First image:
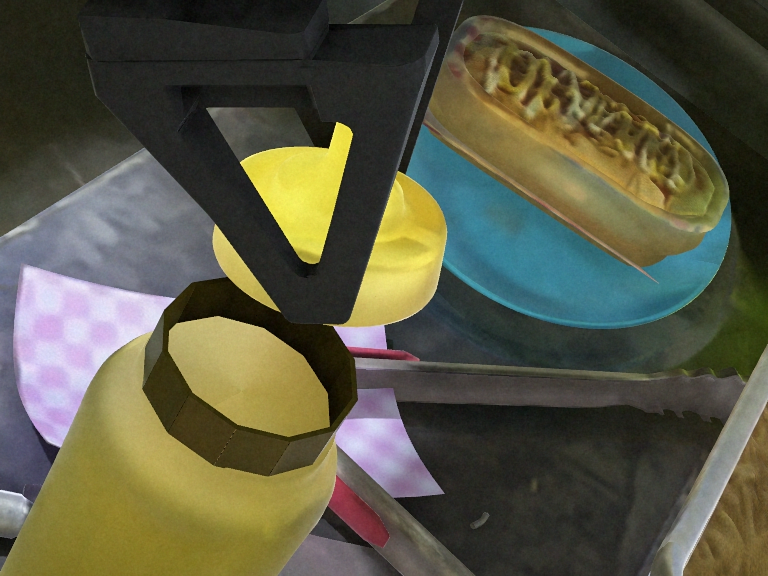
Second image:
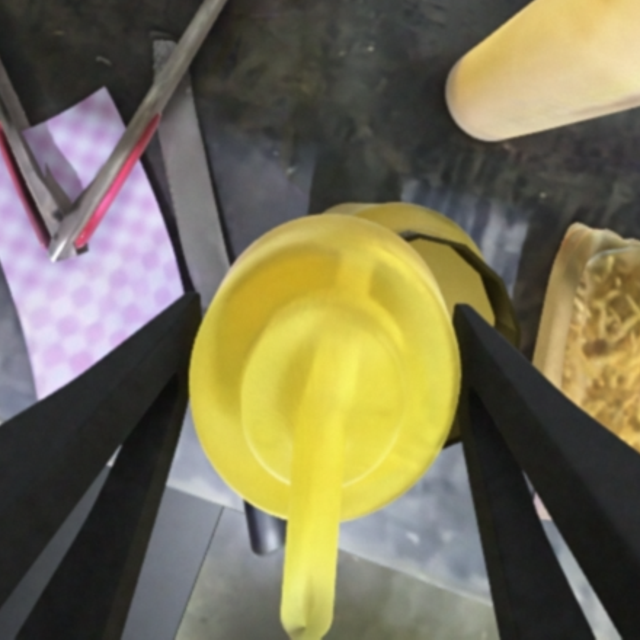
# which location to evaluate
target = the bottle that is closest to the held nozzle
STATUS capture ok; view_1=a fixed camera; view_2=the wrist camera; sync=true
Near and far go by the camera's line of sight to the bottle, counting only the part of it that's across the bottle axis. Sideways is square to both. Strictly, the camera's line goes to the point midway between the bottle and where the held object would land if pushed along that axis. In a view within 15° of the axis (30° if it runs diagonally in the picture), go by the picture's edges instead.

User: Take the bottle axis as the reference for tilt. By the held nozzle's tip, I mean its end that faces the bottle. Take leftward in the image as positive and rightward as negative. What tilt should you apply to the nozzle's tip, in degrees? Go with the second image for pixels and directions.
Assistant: 12°
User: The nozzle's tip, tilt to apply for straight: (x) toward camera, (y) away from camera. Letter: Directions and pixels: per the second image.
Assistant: y
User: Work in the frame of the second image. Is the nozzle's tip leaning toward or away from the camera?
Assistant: It's leaning toward the camera.
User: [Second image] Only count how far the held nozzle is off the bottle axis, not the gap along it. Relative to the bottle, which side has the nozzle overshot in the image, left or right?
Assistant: Left
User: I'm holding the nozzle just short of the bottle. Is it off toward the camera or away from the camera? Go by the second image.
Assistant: It's off toward the camera.
